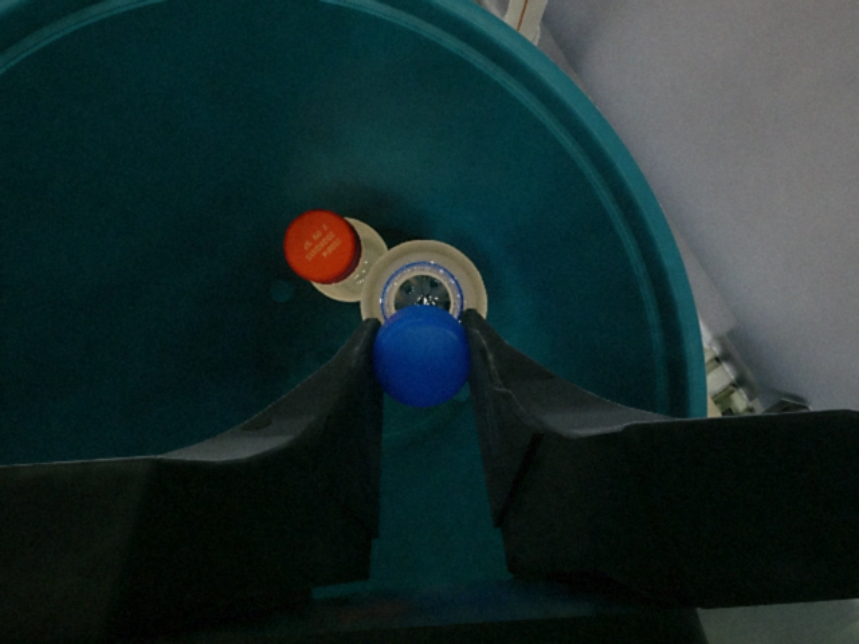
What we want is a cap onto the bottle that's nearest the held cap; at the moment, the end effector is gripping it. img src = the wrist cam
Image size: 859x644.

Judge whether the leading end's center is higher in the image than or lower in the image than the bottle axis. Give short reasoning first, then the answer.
Leading end at (421, 349), bottle at (421, 302)
Gap along the axis ≈ 6.2 mm
Pushed straight on, it lands at (421, 347)
Its miss has a component of 45.2 px toward the bottom of the picture
Scale that way ≈ 2.94 px/mm
Offset = 45.2 / 2.94 = 15.4 mm
Answer: Lower
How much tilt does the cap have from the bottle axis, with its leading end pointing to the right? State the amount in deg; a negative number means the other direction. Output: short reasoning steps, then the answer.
Leading end at (421, 349)
10 mm back along its center line: (422, 360)
If it were straight, that would be at (421, 353)
The difference has a component of 1.1 px to the right
At about 3.31 px/mm, that's 1.1 / 3.31 = 0.3 mm
Its back end leans asin(0.3 / 10) = 2° that way, so its leading end points to the left
Answer: -2
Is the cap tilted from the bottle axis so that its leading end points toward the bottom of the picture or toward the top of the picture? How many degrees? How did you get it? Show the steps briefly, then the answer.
Leading end at (421, 349)
10 mm back along its center line: (422, 360)
If it were straight, that would be at (421, 353)
The difference has a component of 7.7 px toward the bottom of the picture
At about 3.3 px/mm, that's 7.7 / 3.3 = 2.3 mm
Its back end leans asin(2.3 / 10) = 13° that way, so its leading end points toward the top of the picture
Answer: Up, 13°
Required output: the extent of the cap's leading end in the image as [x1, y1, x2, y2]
[374, 304, 468, 392]
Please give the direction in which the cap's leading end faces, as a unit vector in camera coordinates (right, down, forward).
[-0.04, -0.27, 0.96]
